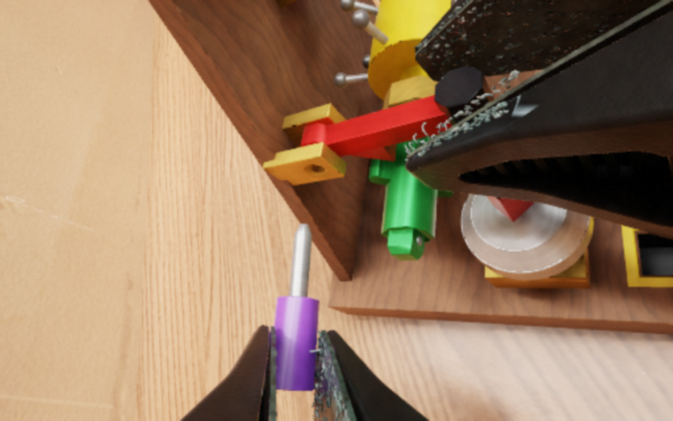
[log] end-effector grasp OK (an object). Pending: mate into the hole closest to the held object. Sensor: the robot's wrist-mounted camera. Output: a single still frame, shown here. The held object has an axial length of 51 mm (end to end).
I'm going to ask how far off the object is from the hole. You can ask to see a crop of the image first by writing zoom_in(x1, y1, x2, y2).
zoom_in(190, 140, 390, 340)
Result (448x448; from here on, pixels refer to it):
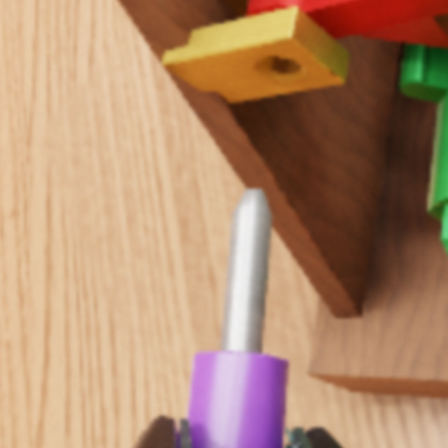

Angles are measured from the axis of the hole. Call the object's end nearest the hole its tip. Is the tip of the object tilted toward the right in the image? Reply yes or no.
no

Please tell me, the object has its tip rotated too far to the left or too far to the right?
Too far to the left.

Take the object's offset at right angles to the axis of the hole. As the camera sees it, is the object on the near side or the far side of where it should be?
the near side

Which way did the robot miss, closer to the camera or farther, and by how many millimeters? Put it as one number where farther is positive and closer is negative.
-5.7 mm
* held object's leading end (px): (254,190)
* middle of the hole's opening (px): (280,69)
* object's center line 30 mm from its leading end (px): (237,395)
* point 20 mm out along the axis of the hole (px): (259,180)
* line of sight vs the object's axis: 71 degrees
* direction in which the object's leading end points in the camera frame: [0.05, -0.93, 0.36]
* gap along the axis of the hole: 23.7 mm
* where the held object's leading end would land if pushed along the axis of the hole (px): (280,52)
